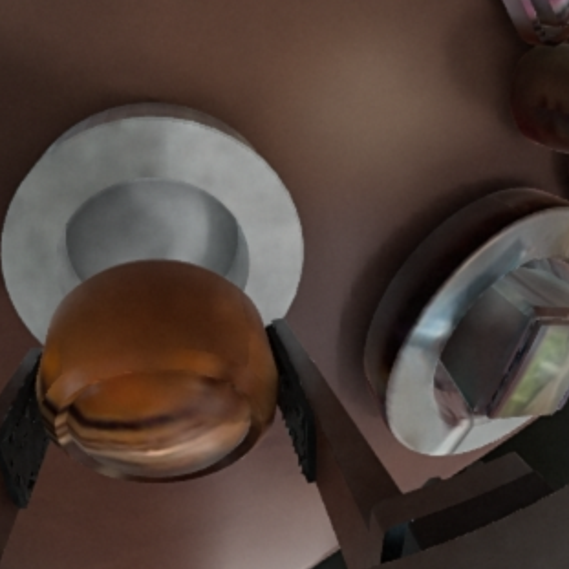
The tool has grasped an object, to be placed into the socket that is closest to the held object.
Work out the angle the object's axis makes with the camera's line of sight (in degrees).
44
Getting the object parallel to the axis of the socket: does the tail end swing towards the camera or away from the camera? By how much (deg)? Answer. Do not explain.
9 degrees towards
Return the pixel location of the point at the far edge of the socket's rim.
[155, 348]
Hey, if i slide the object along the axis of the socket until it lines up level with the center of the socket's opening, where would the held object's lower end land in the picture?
[154, 288]
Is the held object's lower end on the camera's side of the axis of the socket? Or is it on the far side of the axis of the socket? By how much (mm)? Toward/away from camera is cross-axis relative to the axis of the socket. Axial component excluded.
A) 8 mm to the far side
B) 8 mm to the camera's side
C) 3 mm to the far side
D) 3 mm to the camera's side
A
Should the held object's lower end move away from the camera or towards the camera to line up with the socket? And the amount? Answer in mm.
8 mm towards
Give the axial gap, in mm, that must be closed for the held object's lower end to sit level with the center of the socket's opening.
32 mm
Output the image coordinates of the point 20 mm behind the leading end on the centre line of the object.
[157, 383]
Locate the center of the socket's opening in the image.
[152, 270]
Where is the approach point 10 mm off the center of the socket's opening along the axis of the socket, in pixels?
[153, 283]
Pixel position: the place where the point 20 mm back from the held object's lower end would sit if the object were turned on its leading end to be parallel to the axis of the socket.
[157, 376]
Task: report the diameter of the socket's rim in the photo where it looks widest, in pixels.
194
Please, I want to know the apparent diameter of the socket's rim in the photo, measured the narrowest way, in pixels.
170
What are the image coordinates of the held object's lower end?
[156, 337]
